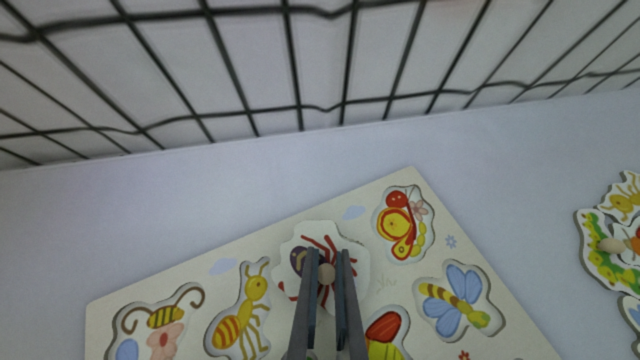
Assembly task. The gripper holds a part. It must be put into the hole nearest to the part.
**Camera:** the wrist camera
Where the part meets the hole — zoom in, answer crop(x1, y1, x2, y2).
crop(230, 170, 400, 340)
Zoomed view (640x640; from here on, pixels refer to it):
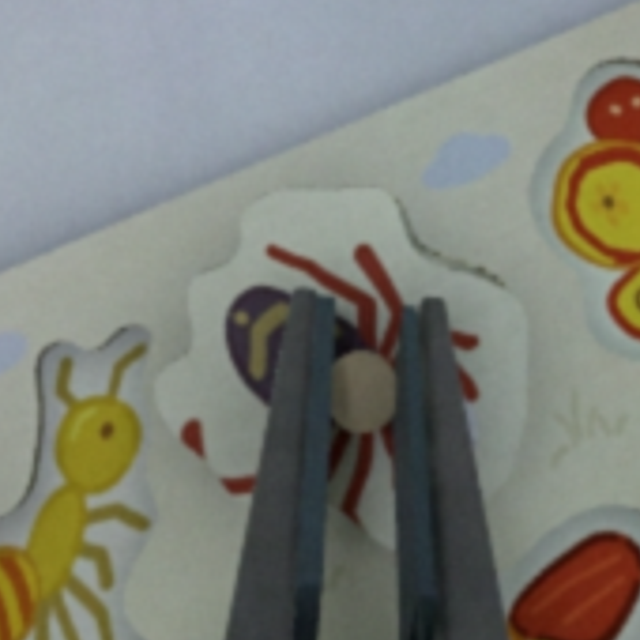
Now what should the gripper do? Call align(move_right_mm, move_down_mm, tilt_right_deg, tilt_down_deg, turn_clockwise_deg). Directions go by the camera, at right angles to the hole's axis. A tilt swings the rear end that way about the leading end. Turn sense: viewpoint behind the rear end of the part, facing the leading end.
align(4.6, -7.4, -2, -20, 0)
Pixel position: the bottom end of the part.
(345, 364)
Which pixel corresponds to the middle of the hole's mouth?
(368, 336)
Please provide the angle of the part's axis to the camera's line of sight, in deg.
17
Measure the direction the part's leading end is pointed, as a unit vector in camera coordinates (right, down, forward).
[-0.01, 0.09, 1.00]
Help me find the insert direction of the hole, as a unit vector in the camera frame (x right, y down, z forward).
[0.02, 0.43, 0.90]
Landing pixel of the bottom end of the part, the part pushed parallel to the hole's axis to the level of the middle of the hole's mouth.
(347, 372)
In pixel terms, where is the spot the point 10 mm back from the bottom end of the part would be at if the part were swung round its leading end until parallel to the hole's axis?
(344, 360)
